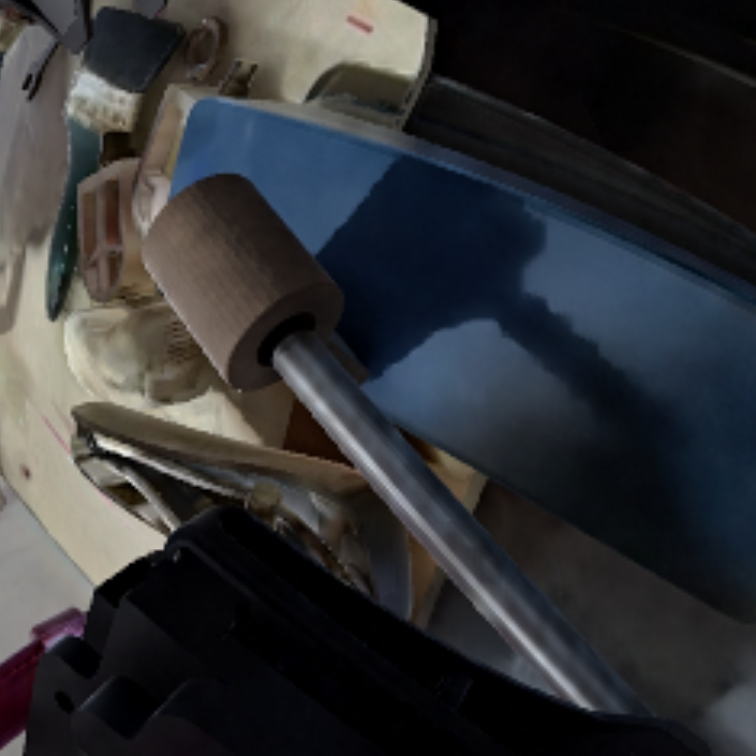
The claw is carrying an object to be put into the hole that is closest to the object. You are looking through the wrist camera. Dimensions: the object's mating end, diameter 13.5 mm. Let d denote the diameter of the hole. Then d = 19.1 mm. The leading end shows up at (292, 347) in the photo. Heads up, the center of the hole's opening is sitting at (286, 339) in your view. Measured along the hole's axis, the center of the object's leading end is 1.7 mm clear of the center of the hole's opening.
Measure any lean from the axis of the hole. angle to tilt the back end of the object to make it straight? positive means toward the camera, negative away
-9°
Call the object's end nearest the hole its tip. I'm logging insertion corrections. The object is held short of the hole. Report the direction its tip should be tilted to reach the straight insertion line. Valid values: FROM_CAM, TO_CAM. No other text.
TO_CAM
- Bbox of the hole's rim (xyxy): [256, 312, 315, 366]
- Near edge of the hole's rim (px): (275, 326)
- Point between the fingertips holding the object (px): (662, 755)
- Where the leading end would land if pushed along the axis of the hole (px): (288, 343)
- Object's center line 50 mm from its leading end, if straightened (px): (399, 480)
